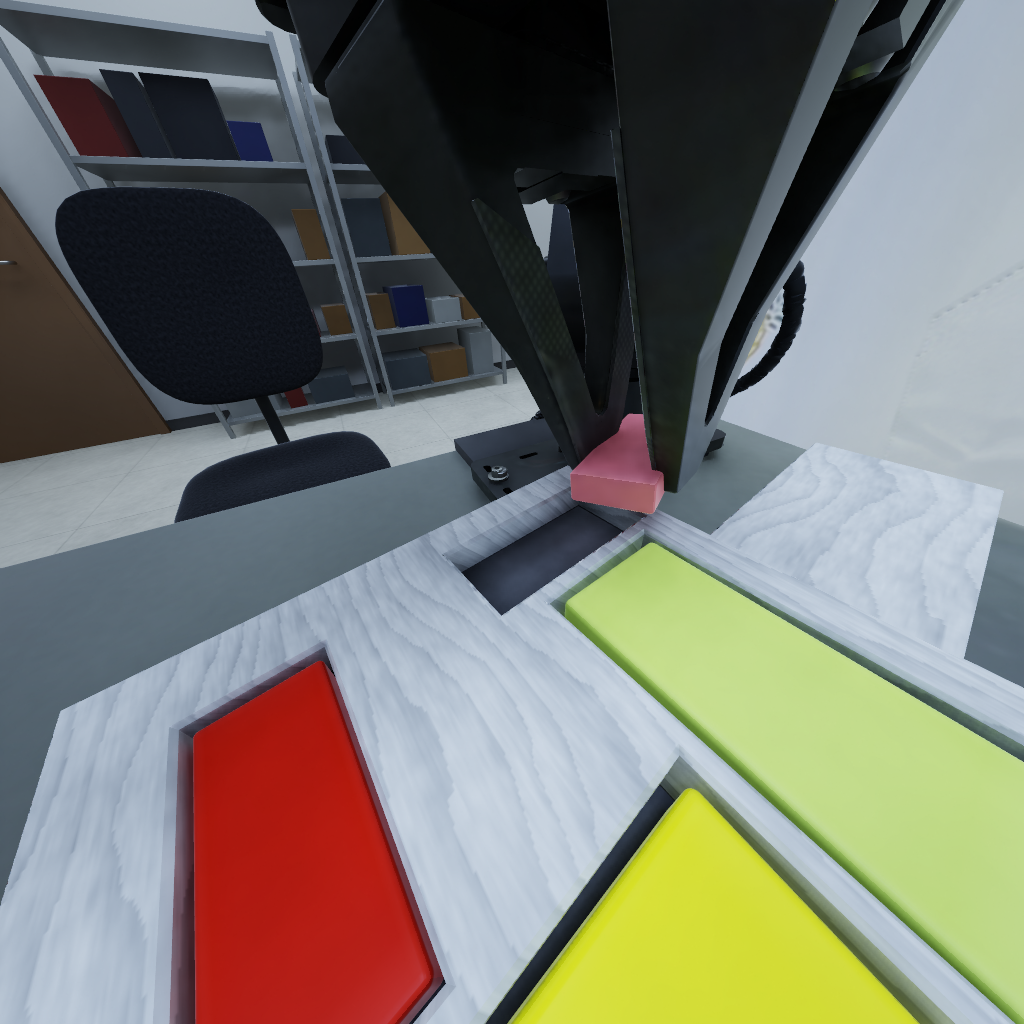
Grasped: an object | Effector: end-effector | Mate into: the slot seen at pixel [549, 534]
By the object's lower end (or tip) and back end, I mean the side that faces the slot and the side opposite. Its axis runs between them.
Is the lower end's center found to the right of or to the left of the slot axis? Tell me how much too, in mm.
19.9 mm right
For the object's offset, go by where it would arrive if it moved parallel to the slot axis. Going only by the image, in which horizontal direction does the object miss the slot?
Rightward
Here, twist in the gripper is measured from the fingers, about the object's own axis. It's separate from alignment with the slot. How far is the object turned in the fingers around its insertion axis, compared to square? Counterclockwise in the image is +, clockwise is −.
10°
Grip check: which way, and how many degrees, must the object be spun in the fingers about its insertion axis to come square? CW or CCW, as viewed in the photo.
CW 10°
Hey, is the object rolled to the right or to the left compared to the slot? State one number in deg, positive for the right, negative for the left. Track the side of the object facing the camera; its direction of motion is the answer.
19
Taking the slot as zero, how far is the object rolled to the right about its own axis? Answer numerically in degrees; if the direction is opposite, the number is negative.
19
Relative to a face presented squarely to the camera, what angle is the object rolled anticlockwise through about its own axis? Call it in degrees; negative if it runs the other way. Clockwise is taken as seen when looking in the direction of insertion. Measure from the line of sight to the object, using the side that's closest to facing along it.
-15
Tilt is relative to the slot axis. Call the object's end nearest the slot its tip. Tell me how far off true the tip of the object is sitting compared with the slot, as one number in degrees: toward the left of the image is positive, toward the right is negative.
-6°
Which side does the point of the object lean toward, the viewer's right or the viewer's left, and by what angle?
The viewer's right, 6°
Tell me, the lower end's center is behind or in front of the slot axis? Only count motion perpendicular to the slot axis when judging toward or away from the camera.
Behind
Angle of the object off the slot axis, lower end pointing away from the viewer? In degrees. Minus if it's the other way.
-3
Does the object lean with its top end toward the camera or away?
away
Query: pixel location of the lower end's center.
[637, 467]
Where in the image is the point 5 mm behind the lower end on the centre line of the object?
[638, 450]
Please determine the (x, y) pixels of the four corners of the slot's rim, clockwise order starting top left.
[443, 554], [579, 482], [645, 515], [500, 616]
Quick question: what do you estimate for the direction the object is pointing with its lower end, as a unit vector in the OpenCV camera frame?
[0.15, 0.84, 0.53]
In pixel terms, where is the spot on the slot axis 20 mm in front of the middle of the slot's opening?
[550, 461]
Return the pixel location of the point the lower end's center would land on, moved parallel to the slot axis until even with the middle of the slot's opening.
[632, 490]
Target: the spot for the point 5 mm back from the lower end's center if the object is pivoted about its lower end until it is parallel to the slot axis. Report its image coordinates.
[640, 450]
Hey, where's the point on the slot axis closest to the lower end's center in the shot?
[549, 509]
